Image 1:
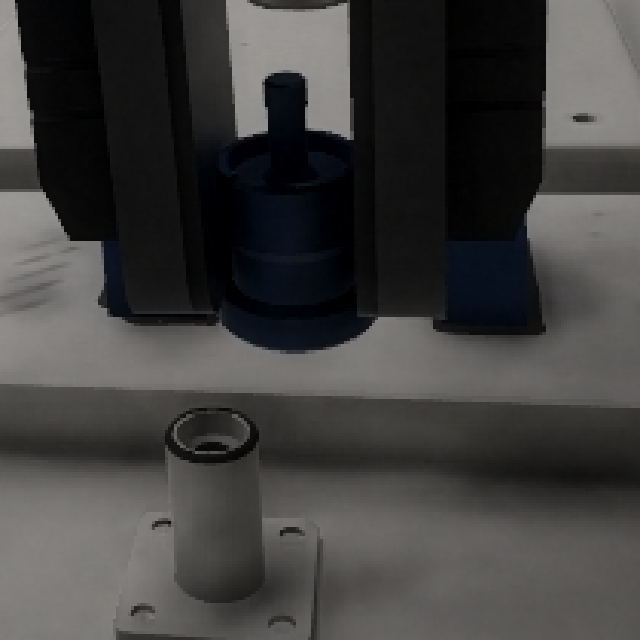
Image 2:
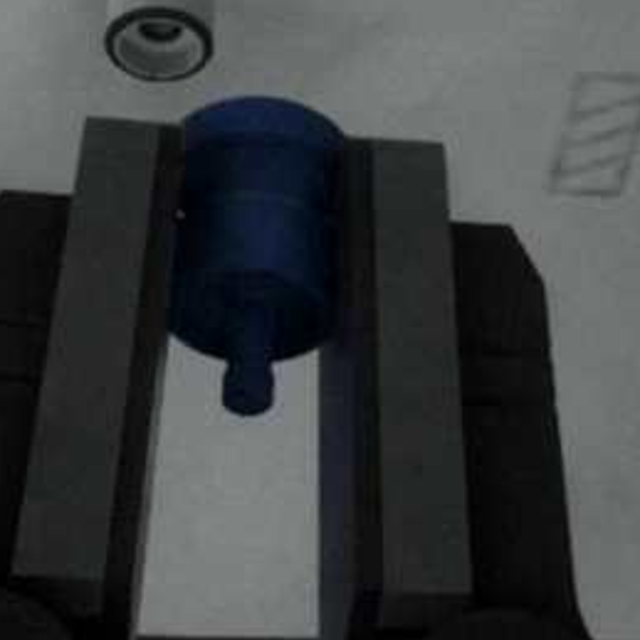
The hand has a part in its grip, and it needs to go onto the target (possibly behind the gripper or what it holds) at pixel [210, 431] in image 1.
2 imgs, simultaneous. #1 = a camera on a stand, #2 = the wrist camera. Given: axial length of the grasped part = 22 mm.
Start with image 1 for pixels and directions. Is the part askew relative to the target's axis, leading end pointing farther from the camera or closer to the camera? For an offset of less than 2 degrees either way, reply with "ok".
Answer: ok
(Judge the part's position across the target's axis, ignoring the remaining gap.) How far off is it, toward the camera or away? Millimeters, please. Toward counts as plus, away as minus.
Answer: -0.8 mm
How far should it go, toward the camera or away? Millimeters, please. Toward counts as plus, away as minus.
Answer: +0.8 mm
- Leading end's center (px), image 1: (298, 312)
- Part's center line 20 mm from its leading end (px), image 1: (285, 96)
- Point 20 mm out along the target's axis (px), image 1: (198, 228)
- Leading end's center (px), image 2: (259, 151)
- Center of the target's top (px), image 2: (158, 49)
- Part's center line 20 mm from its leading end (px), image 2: (248, 384)
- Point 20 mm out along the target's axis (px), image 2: (143, 257)
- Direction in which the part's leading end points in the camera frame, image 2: [-0.03, -0.77, 0.63]
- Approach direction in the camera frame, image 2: [-0.05, -0.76, 0.65]
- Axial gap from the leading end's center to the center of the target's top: 11.2 mm
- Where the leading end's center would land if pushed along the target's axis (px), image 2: (262, 39)
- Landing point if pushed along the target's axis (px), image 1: (302, 424)
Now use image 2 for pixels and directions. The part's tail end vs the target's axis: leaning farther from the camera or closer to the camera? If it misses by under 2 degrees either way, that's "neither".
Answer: neither
